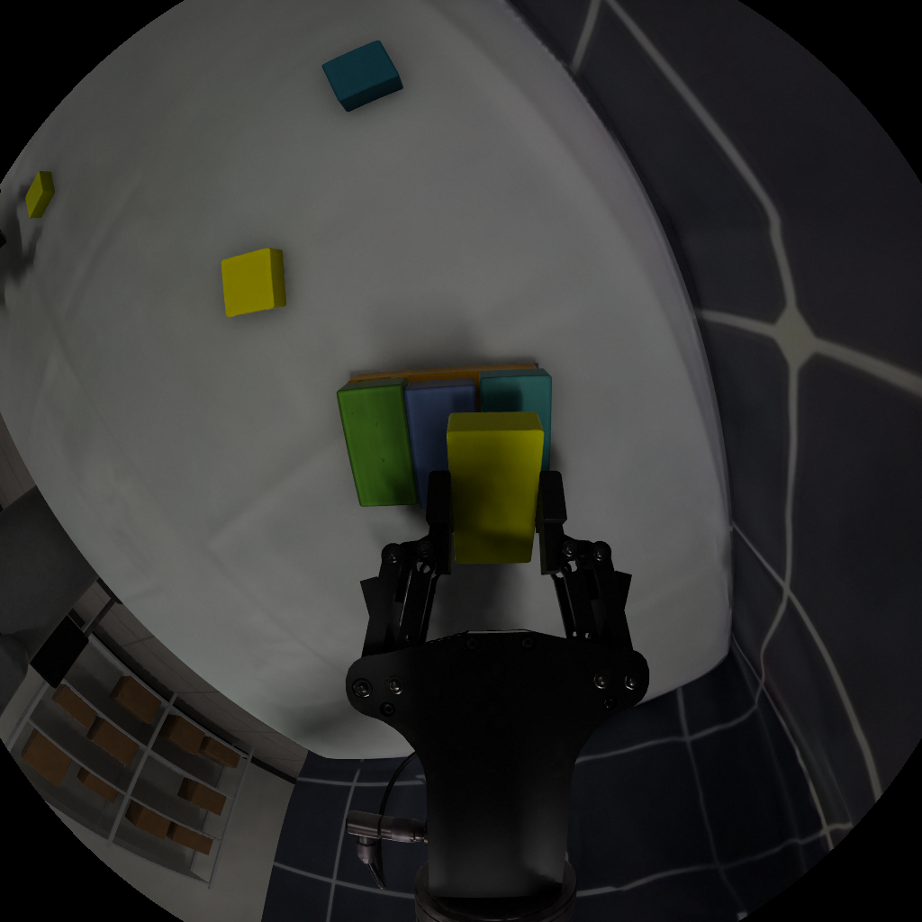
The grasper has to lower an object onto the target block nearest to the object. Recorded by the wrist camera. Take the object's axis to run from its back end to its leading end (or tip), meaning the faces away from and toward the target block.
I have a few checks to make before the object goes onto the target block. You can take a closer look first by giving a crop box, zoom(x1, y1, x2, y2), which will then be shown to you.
zoom(330, 300, 600, 570)
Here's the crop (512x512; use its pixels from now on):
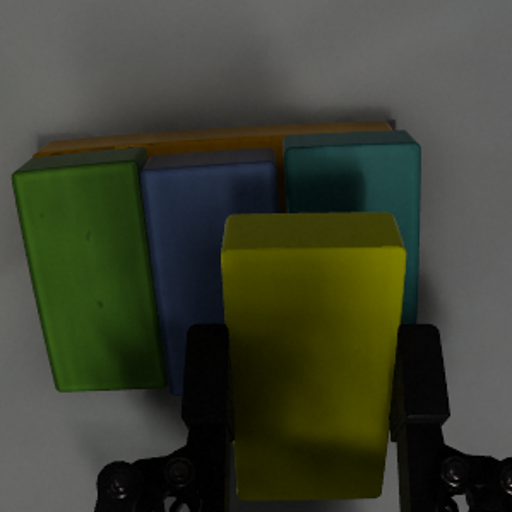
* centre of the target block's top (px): (218, 288)
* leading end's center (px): (309, 348)
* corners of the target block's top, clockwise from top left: (137, 169), (277, 159), (289, 392), (168, 398)
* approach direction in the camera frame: [0.02, -0.43, 0.90]
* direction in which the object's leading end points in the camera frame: [0.03, -0.53, 0.85]
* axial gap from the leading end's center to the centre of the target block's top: 28.0 mm
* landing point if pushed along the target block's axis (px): (302, 290)
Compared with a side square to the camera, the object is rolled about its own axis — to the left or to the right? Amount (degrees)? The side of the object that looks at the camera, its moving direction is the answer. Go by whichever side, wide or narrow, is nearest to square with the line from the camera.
3.7° right
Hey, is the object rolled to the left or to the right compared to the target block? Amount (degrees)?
1.9° right
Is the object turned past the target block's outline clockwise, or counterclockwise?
clockwise
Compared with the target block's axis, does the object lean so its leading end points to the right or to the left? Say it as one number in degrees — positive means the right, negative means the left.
0.9
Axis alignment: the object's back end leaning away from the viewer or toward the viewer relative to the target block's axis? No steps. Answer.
away
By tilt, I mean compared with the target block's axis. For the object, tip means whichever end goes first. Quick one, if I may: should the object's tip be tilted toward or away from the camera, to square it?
Away
